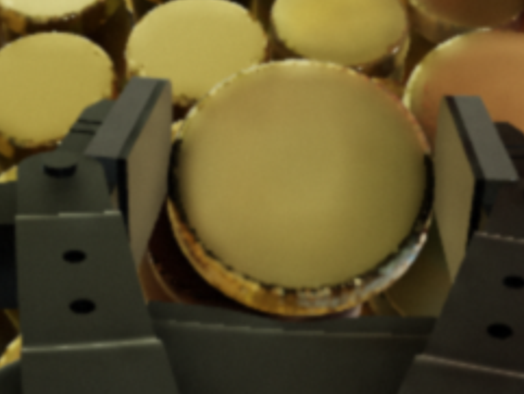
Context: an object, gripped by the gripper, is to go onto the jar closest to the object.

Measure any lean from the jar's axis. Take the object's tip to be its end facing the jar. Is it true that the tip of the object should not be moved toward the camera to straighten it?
No
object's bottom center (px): [300, 191]
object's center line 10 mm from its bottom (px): [301, 169]
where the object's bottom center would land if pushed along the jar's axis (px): [299, 203]
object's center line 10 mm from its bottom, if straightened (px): [301, 163]
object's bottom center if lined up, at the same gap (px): [248, 191]
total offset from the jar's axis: 10.0 mm
